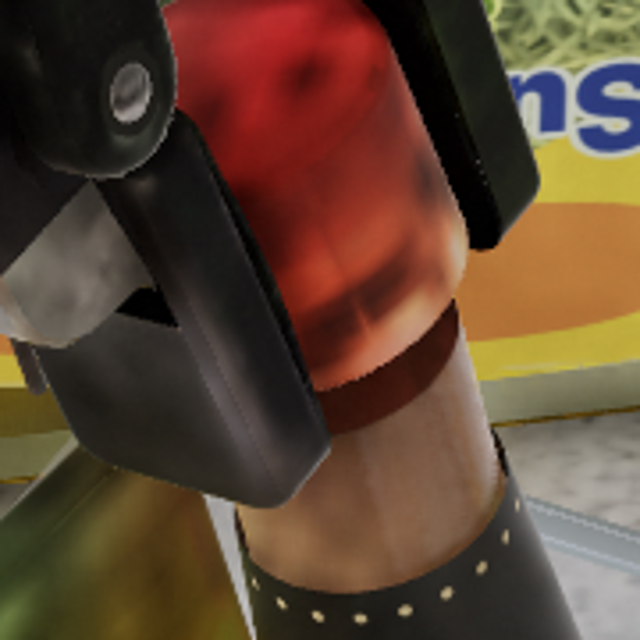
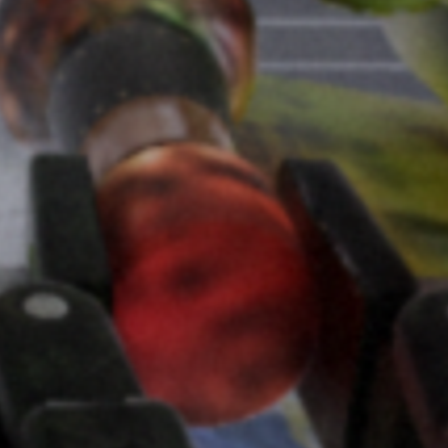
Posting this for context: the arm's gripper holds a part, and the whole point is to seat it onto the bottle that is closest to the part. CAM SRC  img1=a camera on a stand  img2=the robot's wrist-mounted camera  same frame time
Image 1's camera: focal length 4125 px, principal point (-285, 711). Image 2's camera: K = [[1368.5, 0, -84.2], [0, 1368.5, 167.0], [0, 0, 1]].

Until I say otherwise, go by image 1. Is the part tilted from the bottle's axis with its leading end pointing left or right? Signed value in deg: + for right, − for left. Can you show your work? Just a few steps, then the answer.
Leading end at (306, 281)
20 mm back along its center line: (229, 91)
If it were straight, that would be at (248, 87)
The difference has a component of 19.9 px left
At about 13.62 px/mm, that's 19.9 / 13.62 = 1.5 mm
Its tail end leans asin(1.5 / 20) = 4° that way, so its leading end points right
So: 4
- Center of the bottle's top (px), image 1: (324, 342)
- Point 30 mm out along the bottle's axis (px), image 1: (238, 52)
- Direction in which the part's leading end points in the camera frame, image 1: [0.38, 0.64, 0.67]
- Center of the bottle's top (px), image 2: (173, 219)
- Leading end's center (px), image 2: (177, 241)
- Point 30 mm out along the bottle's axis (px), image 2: (207, 326)
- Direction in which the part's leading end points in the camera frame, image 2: [0.02, -0.40, 0.92]
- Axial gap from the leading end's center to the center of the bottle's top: 6.4 mm
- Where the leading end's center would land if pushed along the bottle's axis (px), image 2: (171, 221)
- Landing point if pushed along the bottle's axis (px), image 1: (323, 340)
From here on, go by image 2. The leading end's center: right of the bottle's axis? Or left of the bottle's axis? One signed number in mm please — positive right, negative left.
-0.3
